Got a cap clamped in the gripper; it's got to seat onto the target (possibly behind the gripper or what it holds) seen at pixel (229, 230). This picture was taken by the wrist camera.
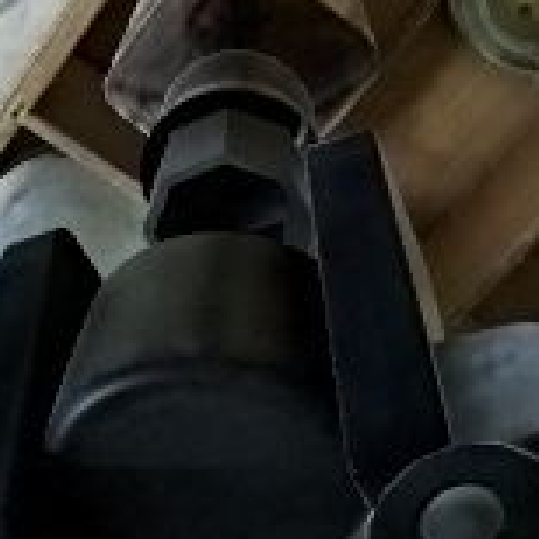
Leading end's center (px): (224, 350)
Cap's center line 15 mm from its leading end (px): (213, 462)
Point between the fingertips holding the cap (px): (215, 255)
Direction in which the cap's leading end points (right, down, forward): [0.11, -0.35, 0.93]
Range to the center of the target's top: 12.0 cm
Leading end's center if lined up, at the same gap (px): (216, 396)
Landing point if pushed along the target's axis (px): (235, 190)
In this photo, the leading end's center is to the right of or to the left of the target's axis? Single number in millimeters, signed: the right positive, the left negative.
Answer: 0.5
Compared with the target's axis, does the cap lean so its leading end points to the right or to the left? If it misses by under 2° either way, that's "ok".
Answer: ok
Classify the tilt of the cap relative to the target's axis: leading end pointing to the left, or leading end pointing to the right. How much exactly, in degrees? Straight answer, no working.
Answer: Right, 0.7°
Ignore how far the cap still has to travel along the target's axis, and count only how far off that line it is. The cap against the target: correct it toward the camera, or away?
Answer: away
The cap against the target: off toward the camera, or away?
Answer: toward the camera
